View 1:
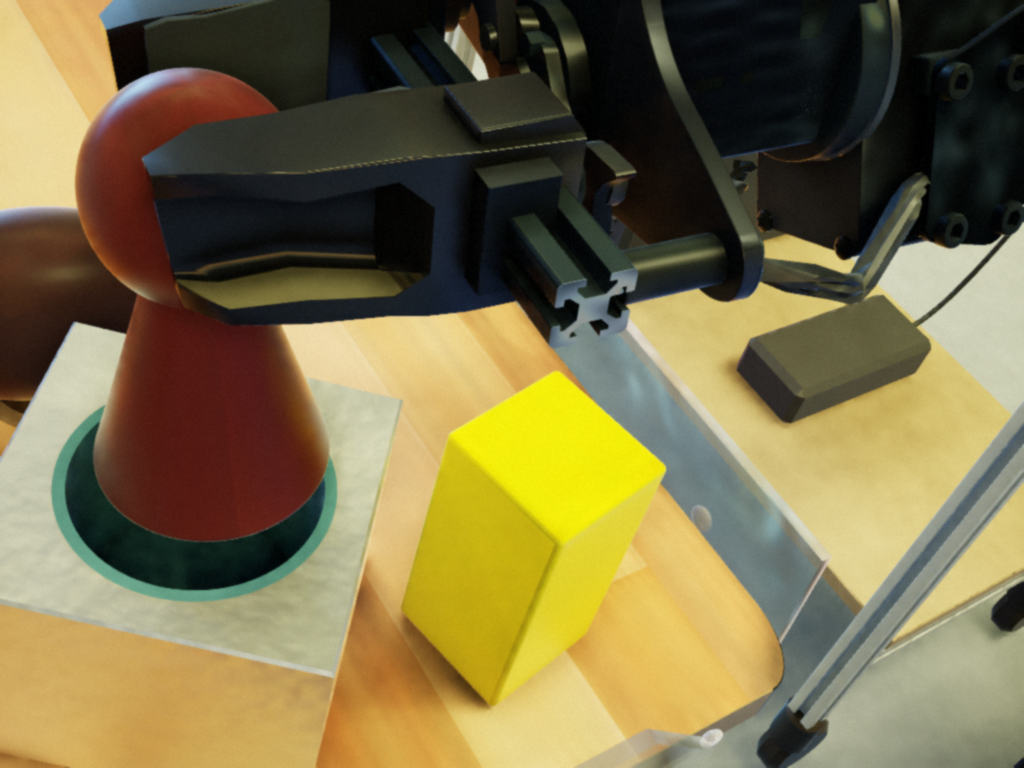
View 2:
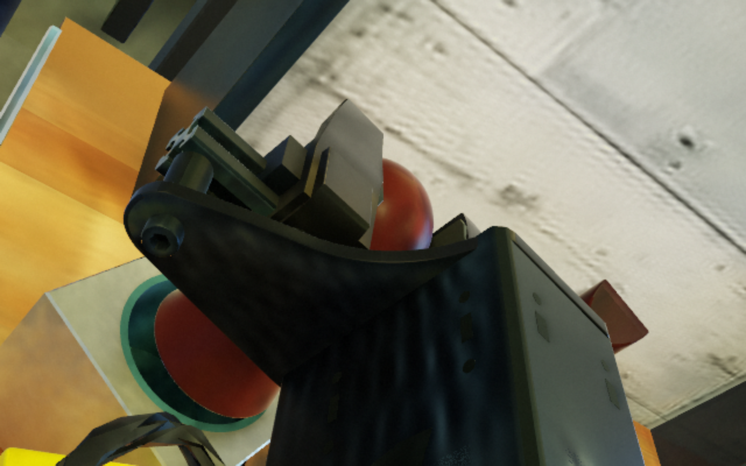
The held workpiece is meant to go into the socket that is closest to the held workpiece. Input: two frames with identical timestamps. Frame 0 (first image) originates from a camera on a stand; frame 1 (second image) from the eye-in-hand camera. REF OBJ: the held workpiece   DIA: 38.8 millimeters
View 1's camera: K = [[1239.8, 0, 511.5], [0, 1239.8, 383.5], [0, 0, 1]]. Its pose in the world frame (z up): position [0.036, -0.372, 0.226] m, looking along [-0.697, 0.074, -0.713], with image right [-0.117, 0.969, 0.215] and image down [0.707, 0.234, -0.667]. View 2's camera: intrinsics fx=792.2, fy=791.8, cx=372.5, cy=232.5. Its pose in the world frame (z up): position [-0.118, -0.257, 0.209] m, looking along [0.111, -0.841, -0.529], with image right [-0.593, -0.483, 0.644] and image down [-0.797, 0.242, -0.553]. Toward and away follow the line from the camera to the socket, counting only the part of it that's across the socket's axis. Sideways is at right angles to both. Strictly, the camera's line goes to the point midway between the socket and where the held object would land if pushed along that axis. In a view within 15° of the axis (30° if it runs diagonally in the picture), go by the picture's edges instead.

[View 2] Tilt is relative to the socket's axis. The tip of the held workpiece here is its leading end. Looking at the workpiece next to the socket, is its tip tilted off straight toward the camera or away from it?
Its tip is tilted off toward the camera.
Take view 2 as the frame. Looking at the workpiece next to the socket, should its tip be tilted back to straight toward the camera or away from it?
Its tip should be tilted back away from the camera.
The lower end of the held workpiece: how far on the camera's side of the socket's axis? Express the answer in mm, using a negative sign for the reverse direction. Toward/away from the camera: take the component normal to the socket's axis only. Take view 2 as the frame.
+2.0
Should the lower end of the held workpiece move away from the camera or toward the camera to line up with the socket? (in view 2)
away
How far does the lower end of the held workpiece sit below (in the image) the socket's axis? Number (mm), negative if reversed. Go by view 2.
+3.1
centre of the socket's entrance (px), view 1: (198,483)
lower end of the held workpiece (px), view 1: (214,450)
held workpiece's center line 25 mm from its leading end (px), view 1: (206,347)
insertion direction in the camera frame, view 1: [-0.22, 0.67, 0.71]
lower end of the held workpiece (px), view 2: (218,351)
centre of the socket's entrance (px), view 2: (203,348)
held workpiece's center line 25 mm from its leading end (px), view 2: (278,299)
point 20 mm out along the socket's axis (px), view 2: (245,310)
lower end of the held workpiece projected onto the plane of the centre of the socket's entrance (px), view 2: (207,360)
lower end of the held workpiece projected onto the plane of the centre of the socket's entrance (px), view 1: (212,469)
